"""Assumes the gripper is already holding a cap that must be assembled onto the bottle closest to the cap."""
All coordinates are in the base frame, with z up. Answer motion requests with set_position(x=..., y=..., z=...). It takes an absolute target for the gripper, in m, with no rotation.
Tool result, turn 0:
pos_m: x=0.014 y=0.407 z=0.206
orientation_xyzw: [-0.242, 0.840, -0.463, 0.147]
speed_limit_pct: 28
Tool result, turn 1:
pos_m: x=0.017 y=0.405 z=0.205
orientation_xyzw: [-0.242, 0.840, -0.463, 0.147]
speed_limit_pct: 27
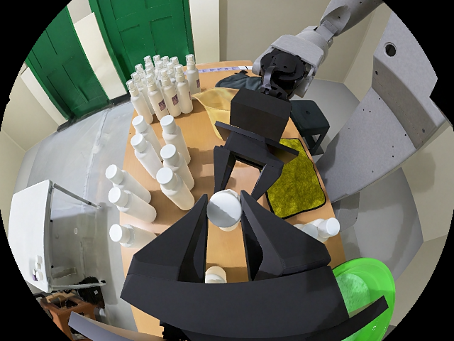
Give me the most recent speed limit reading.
27%
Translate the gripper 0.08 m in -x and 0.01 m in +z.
set_position(x=-0.063, y=0.405, z=0.215)
